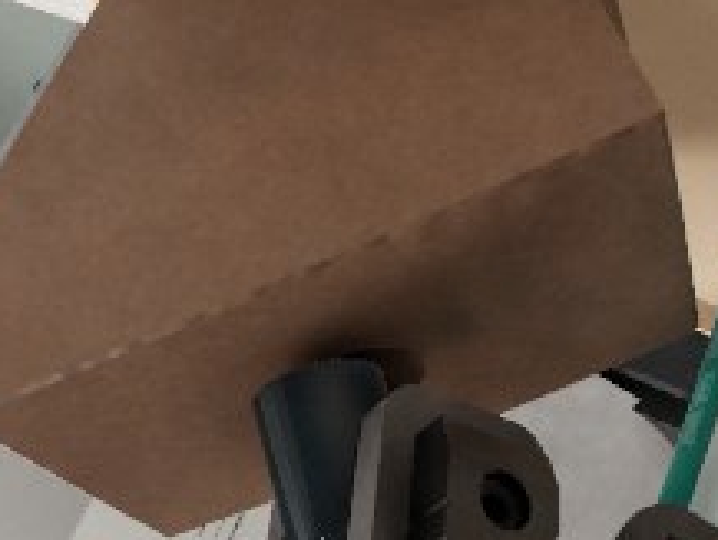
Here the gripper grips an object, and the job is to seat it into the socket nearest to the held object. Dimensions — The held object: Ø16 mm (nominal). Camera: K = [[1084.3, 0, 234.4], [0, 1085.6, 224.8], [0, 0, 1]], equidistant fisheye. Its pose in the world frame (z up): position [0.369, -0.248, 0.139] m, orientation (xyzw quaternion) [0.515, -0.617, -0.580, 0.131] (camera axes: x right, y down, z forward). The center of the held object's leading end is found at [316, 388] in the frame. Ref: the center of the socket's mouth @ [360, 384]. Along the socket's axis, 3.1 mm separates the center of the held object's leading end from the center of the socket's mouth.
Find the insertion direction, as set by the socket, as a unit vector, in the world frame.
[0.00, 0.65, -0.76]

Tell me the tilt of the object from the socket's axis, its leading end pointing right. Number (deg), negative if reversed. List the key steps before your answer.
Leading end at [316, 388]
10 mm back along its center line: [337, 466]
If it were straight, that would be at [335, 463]
The difference has a component of 0.9 px right
At about 8.76 px/mm, that's 0.9 / 8.76 = 0.1 mm
Its tail end leans asin(0.1 / 10) = 1° that way, so its leading end points left
Final answer: -1

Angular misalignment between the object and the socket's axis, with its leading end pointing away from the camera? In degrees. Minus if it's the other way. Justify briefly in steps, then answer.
Leading end at [316, 388]
10 mm back along its center line: [337, 466]
If it were straight, that would be at [335, 463]
The difference has a component of 4.2 px farther from the camera
At about 3.46 px/mm, that's 4.2 / 3.46 = 1.2 mm
Its tail end leans asin(1.2 / 10) = 7° that way, so its leading end points closer to the camera
Final answer: -7

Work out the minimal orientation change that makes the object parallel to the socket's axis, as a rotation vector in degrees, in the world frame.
[1, 5, 4]

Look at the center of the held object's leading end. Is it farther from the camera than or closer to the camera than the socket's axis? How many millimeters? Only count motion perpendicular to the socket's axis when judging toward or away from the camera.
8.2 mm closer

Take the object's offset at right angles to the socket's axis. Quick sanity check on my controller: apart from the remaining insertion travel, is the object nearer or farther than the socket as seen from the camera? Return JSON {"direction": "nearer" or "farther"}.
{"direction": "nearer"}

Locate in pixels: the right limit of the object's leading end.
[381, 369]

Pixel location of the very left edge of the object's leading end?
[251, 406]

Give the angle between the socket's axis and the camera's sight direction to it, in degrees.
63

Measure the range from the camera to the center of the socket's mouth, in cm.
13.7 cm

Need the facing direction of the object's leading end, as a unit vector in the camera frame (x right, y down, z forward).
[-0.22, -0.84, 0.50]

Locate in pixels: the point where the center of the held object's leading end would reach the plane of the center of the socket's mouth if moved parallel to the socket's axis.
[310, 366]
